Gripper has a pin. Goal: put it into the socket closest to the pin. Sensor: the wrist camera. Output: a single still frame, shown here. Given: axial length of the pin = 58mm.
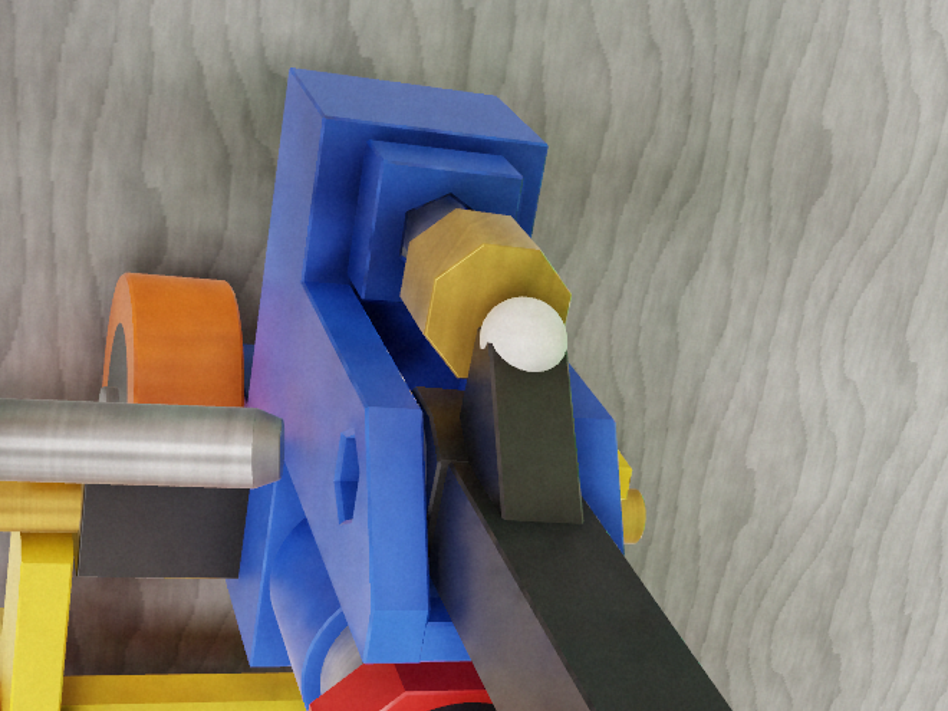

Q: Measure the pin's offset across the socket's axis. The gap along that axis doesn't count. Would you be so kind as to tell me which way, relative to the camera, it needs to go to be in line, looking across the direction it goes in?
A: Toward the camera
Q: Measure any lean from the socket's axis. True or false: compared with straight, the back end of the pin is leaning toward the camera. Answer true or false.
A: false
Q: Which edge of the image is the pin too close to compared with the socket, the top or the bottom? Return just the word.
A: top
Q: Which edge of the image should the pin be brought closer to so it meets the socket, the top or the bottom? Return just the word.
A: bottom
